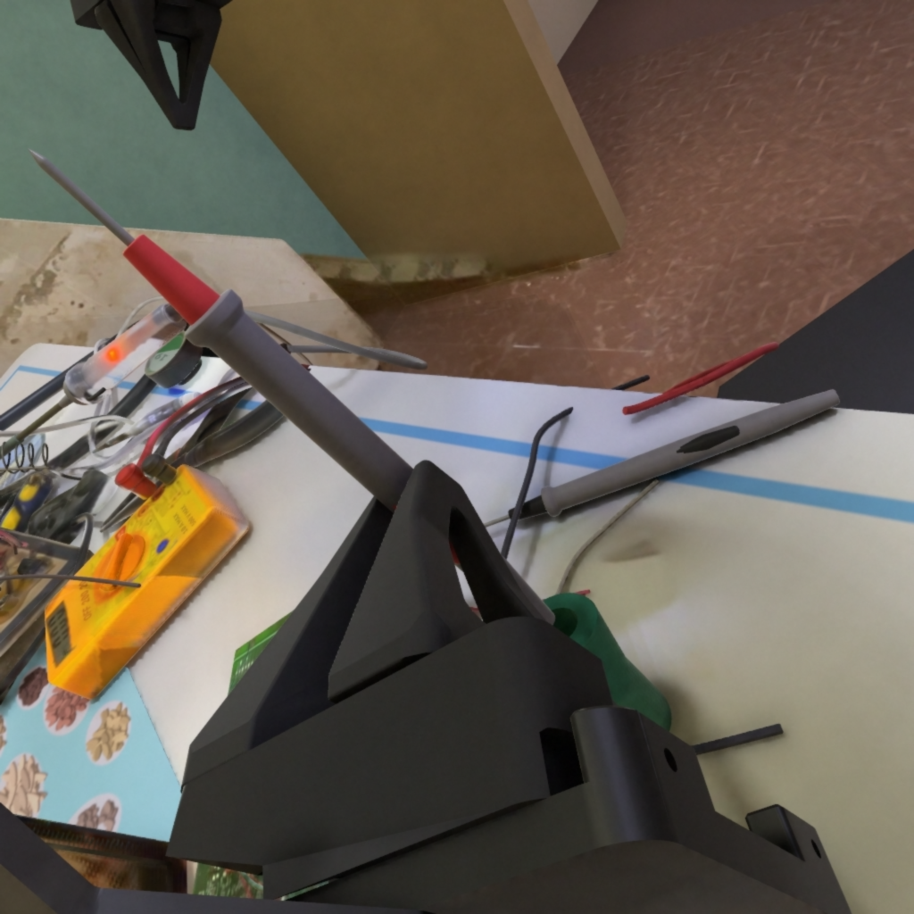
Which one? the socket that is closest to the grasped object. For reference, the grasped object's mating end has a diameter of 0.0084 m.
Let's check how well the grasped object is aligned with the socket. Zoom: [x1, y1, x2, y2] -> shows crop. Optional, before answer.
[500, 600, 610, 710]
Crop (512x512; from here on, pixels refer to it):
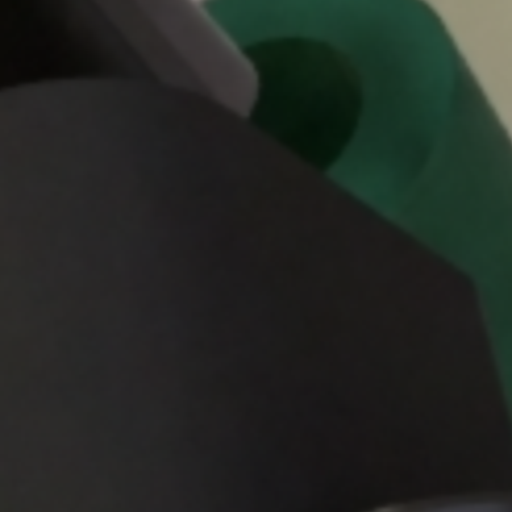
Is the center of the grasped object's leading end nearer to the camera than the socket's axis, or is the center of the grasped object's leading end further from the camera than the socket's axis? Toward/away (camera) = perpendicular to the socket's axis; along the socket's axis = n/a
Nearer
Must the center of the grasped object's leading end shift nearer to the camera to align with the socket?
No
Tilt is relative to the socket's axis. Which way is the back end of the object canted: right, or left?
It's canted left.
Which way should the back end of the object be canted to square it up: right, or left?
It should be canted right.
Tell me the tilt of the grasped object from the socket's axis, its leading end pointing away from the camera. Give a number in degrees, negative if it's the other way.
2
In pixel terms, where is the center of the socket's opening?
[258, 123]
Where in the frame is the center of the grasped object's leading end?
[220, 103]
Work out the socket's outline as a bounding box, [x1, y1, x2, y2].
[156, 37, 363, 214]
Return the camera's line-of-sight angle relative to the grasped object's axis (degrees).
49°
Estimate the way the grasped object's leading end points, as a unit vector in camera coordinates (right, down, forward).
[0.63, 0.63, 0.45]
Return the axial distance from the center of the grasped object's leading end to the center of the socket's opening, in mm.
7 mm
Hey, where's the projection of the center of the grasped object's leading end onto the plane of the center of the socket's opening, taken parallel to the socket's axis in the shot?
[271, 184]
